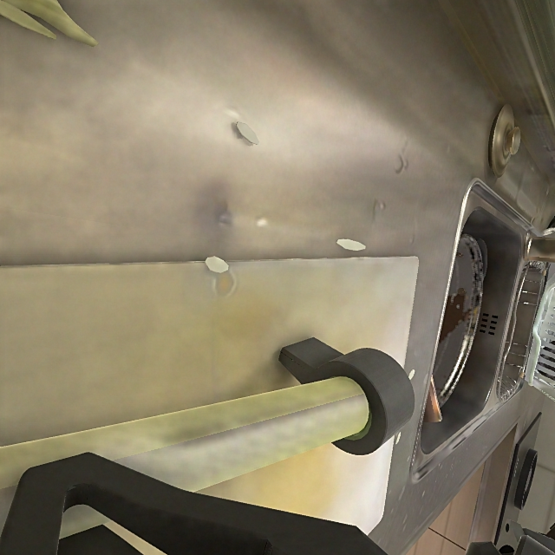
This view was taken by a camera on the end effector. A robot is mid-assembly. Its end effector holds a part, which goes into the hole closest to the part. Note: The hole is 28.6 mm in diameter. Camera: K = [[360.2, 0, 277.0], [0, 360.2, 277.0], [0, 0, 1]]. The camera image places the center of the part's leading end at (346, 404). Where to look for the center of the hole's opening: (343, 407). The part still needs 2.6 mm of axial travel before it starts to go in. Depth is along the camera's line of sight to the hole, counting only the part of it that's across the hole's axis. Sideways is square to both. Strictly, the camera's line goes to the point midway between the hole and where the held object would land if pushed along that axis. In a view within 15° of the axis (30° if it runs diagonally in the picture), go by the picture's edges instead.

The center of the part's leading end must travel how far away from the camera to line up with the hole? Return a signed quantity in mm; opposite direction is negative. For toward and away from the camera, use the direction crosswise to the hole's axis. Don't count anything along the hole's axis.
+5.1
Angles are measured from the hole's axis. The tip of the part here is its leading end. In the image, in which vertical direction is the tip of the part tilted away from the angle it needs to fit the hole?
Down
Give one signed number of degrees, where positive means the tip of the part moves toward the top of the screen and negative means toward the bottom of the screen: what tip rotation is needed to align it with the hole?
10.1
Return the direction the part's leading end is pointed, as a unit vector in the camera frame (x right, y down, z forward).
[0.75, 0.08, 0.66]
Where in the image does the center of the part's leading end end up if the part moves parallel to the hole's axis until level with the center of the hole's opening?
(349, 402)
